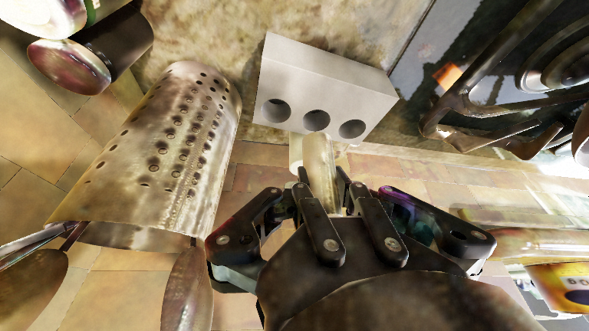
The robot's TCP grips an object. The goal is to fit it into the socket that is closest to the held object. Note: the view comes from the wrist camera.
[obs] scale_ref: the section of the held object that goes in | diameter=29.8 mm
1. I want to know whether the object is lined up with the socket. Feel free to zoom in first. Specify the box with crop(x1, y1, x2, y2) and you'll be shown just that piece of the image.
crop(230, 70, 370, 210)
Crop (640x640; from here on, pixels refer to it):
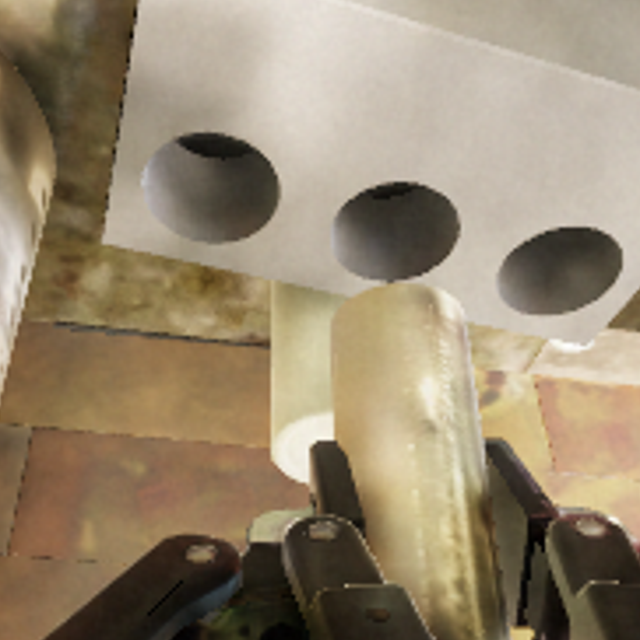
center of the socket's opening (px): [394, 235]
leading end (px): [396, 325]
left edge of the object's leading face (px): [329, 333]
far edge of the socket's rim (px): [399, 281]
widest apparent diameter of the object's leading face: 136 px
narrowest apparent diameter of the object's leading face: 83 px
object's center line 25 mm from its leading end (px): [405, 421]
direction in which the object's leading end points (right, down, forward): [-0.01, -0.86, 0.51]
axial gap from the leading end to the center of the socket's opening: 31.7 mm
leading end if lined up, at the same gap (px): [404, 331]
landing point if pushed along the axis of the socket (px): [386, 229]
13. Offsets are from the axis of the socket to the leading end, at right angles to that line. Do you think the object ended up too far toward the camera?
Yes
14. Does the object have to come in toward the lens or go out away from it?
out
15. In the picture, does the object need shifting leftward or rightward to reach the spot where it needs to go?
It needs shifting rightward.
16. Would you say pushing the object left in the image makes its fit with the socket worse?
Yes
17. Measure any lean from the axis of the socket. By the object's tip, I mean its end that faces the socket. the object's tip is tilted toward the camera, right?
yes
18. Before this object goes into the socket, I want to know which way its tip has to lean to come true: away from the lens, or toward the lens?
Away from the lens
